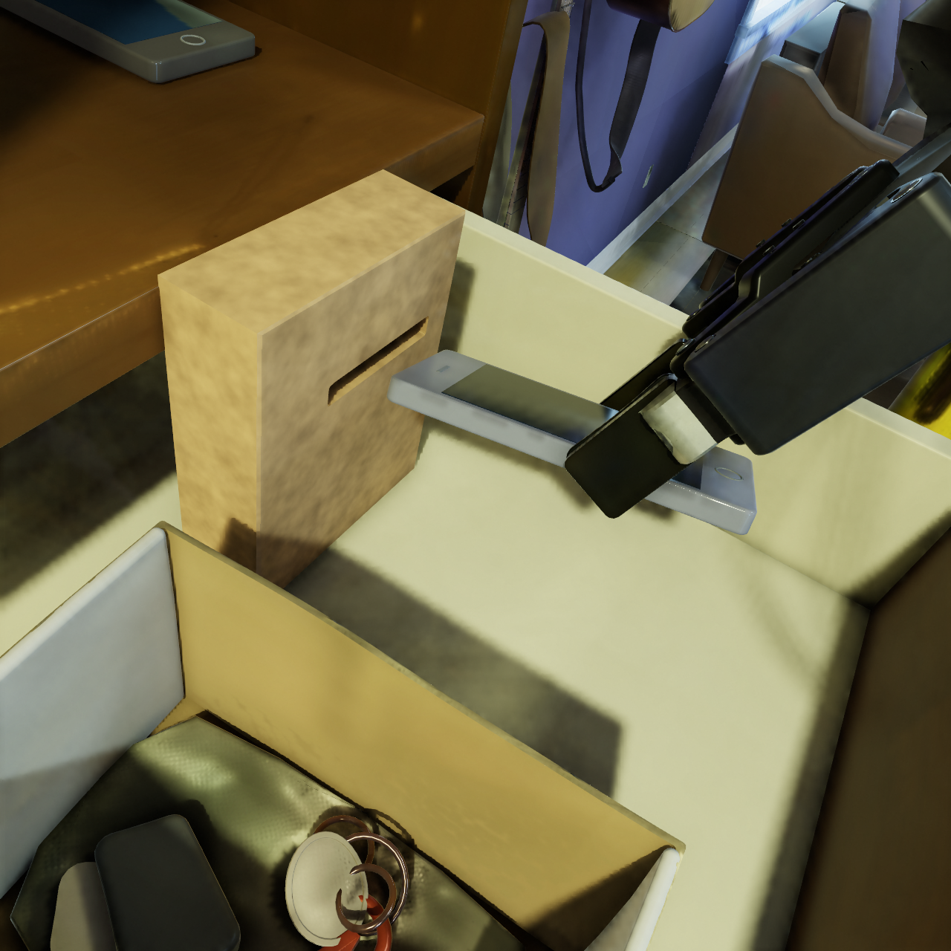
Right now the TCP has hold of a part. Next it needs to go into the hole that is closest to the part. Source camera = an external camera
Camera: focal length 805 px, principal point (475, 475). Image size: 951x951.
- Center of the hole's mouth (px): (381, 358)
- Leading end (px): (416, 370)
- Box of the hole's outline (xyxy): [327, 314, 429, 407]
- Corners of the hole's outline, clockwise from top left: (329, 386), (429, 314), (425, 334), (327, 407)
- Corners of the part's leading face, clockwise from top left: (388, 373), (445, 347), (439, 368), (382, 398)
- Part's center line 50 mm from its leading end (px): (562, 425)
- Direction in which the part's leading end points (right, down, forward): [-0.92, -0.36, 0.18]
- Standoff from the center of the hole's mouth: 12.3 mm
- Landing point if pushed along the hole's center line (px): (385, 353)
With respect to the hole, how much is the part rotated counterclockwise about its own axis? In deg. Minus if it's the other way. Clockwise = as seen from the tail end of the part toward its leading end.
-22
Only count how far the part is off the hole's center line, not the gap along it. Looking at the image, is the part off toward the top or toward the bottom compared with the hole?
It's off toward the top of the image.
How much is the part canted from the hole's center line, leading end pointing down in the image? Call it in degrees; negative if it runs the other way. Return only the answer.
+9
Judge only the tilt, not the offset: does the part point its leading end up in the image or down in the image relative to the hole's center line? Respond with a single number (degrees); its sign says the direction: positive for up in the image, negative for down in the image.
-9
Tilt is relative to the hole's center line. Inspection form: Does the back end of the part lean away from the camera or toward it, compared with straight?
The back end leans 5° away from the camera.
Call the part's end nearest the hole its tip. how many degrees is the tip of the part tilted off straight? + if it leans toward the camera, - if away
+5°
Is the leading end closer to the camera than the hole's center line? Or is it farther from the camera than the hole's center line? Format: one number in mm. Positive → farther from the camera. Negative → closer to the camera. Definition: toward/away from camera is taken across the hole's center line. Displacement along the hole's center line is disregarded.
+1.0
